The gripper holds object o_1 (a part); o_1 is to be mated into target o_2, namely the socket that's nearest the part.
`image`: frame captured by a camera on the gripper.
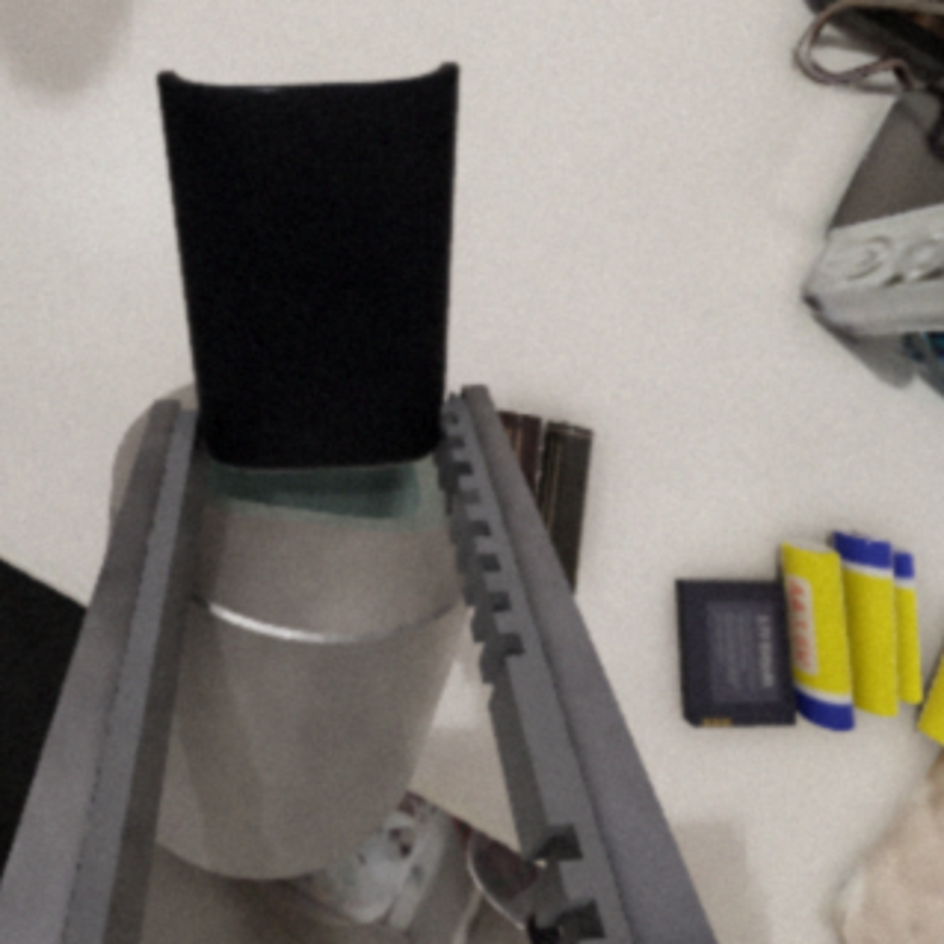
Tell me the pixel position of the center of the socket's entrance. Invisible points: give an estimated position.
(310, 463)
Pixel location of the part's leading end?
(323, 443)
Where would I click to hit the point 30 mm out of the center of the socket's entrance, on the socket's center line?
(342, 309)
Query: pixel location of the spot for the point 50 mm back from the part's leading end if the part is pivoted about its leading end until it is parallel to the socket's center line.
(394, 120)
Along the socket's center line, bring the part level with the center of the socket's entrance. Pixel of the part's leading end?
(311, 498)
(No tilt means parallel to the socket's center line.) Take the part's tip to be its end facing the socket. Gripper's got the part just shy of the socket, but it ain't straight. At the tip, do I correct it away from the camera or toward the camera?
Toward
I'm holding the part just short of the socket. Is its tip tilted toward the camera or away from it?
Away from the camera.
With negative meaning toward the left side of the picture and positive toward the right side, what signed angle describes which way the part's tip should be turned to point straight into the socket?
-12°
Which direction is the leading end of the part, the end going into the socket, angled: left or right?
right
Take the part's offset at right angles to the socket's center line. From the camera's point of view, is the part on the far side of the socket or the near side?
The near side
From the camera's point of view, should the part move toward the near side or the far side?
Toward the far side.
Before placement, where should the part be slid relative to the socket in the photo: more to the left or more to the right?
It should be slid more to the left.
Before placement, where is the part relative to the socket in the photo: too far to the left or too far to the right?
It's too far to the right.
